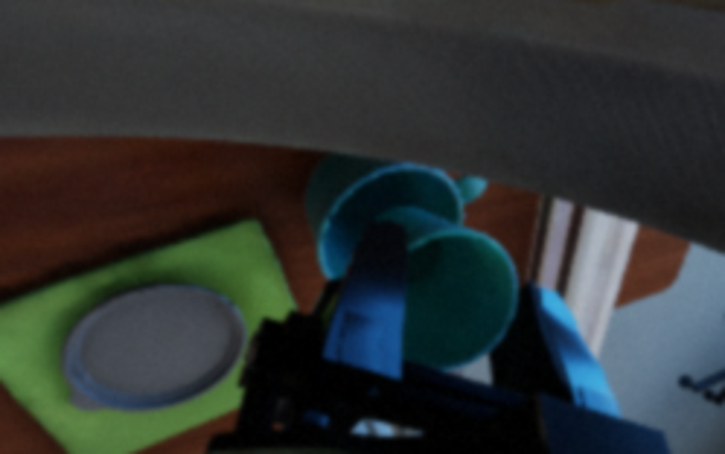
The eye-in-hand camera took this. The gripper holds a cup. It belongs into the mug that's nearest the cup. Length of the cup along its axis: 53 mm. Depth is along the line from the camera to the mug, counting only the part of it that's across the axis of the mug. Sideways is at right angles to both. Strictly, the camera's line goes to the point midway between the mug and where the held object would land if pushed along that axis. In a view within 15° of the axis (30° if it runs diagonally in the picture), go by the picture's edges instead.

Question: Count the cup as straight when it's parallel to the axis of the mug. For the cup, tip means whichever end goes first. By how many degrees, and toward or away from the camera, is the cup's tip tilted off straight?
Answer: 20 degrees, away from the camera.
